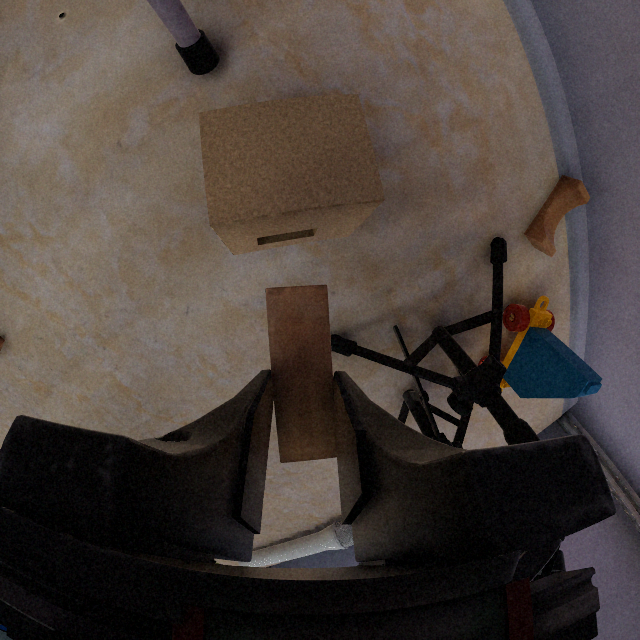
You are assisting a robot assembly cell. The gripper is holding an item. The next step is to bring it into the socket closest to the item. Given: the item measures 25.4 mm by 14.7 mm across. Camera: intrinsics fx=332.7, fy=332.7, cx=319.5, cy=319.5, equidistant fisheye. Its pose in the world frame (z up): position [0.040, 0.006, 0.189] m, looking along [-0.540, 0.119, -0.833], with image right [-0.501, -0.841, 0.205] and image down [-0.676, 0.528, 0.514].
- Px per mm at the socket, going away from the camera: 0.5
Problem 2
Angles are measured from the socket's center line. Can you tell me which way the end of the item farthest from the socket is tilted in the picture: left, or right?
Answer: Left
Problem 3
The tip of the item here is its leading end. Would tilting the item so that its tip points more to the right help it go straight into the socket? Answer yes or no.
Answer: no
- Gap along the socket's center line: 22.5 mm
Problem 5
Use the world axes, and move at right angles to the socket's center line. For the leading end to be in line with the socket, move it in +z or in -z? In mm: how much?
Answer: Can't tell exactly from this view: somewhere between 9.0 mm -z and 1.0 mm +z. I'd look again from closer, or from another side.
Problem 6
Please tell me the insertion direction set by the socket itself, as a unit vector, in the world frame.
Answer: [0.78, -0.38, -0.50]
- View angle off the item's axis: 87°
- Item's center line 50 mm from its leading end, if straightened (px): (316, 399)
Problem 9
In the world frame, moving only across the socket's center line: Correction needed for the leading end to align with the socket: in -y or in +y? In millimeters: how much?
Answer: +y, 0.2 mm
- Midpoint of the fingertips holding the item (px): (302, 367)
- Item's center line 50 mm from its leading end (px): (303, 401)
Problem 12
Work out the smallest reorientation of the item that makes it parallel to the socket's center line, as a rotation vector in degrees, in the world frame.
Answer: [3, -1, 6]
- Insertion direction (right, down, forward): [-0.18, -0.98, -0.05]
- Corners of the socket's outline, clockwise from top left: (256, 238), (318, 228), (314, 236), (258, 245)
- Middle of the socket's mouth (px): (286, 236)
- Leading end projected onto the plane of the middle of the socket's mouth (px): (286, 236)
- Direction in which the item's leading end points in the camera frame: [-0.06, -1.00, -0.04]
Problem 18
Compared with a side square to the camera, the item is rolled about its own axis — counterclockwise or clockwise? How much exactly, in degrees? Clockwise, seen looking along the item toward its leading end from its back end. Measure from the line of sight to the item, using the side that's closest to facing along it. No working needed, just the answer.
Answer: Clockwise, 3°
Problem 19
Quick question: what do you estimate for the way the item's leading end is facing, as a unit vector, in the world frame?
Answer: [0.73, -0.48, -0.49]
